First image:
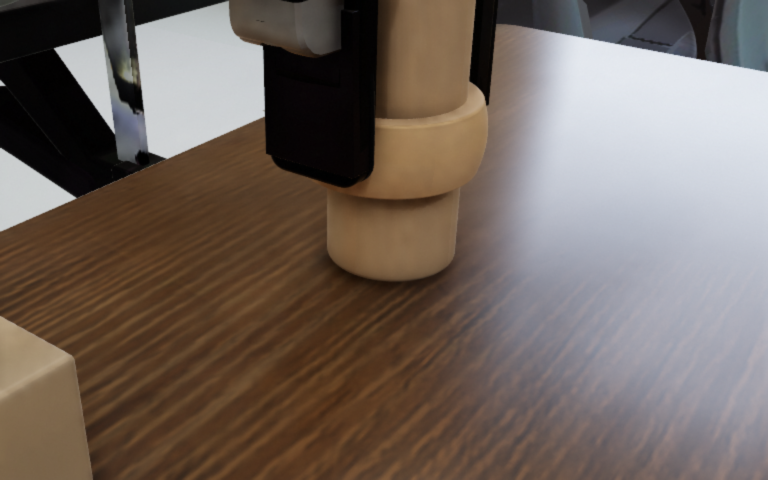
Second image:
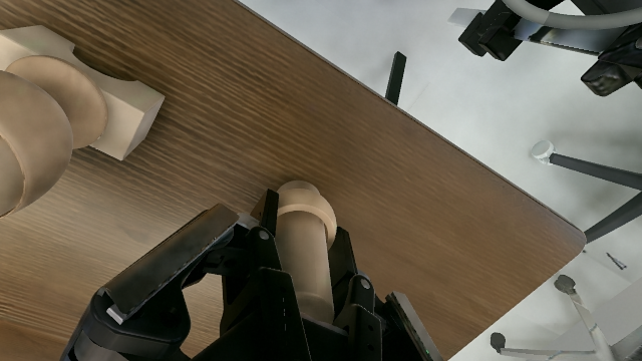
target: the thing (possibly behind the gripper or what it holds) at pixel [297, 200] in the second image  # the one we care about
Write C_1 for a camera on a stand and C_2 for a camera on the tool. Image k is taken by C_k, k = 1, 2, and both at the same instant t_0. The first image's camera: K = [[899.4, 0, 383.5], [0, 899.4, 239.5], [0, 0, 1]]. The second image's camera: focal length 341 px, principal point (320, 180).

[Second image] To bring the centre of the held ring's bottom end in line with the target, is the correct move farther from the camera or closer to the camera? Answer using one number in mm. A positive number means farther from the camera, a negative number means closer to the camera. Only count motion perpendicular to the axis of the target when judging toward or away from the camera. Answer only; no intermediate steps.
1.9

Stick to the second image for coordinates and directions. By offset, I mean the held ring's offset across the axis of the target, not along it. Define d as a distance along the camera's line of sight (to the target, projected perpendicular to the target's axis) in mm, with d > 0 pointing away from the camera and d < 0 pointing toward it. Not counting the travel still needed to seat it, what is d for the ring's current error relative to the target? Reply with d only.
-1.9

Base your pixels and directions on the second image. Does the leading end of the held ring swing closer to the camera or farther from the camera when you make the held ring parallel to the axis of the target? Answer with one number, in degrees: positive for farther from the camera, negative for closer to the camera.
0.5

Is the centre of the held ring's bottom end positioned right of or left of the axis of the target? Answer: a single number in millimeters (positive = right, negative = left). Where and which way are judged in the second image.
0.0

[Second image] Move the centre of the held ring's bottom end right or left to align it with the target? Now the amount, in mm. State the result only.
0.0 mm

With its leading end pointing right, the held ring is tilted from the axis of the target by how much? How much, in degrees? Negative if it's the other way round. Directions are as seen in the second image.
0.5
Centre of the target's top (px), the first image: (391, 247)
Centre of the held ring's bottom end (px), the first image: (386, 160)
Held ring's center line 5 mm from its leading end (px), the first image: (387, 139)
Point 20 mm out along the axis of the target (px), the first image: (394, 167)
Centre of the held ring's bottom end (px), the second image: (298, 217)
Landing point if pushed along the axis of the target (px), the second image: (298, 198)
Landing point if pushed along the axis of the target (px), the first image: (382, 246)

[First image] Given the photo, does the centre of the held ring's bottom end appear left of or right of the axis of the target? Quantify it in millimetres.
Left, 1.9 mm
